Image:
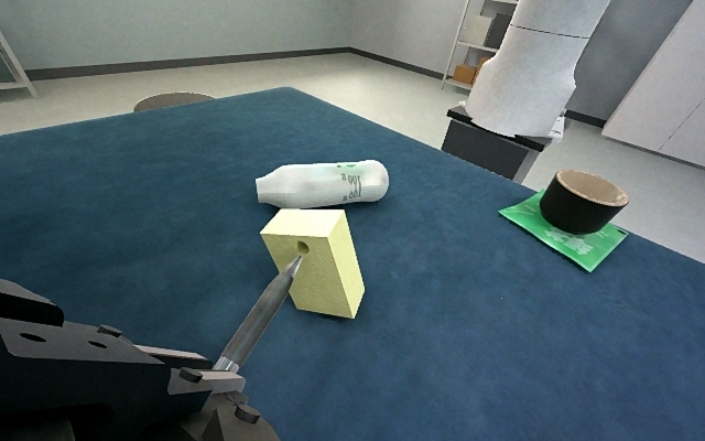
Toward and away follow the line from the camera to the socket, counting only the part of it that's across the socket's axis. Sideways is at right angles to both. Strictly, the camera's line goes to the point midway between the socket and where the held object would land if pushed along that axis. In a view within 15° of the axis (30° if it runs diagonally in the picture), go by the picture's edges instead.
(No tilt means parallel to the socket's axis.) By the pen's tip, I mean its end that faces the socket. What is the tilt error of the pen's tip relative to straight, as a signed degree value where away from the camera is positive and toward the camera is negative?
-7.1°
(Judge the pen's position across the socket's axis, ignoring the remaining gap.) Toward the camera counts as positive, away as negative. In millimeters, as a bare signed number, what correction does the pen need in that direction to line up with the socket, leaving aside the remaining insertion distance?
3.3
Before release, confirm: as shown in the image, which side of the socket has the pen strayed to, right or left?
Right
